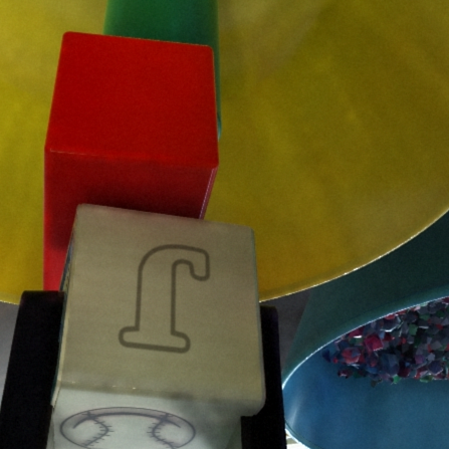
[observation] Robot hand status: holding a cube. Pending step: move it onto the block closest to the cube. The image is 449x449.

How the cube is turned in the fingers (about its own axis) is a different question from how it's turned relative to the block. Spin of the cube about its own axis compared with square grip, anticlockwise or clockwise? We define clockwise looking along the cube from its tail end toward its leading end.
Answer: Clockwise
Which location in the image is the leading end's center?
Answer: (151, 255)
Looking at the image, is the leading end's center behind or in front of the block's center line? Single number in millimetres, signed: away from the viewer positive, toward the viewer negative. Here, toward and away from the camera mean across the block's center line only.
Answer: -6
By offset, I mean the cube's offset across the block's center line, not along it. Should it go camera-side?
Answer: No.
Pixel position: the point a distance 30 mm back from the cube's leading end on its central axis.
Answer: (143, 428)
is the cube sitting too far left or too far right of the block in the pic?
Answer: too far right
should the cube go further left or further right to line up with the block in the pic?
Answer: further left
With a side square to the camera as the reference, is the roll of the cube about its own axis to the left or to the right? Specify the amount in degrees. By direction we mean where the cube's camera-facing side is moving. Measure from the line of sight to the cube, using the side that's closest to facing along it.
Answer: Right, 10 degrees
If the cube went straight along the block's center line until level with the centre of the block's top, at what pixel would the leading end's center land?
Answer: (151, 239)
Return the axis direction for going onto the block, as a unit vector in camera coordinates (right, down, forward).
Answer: [0.02, -0.70, 0.71]
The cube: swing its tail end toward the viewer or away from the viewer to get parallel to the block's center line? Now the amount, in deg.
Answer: Toward, 1 degree
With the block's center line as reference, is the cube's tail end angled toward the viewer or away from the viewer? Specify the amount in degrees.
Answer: Away, 1 degree
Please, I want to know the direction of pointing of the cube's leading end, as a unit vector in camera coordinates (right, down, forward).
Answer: [0.01, -0.71, 0.70]
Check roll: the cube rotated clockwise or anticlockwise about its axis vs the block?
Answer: Clockwise
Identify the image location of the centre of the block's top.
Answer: (118, 254)
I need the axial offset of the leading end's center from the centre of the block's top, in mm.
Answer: 3 mm
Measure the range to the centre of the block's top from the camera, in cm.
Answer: 14.3 cm
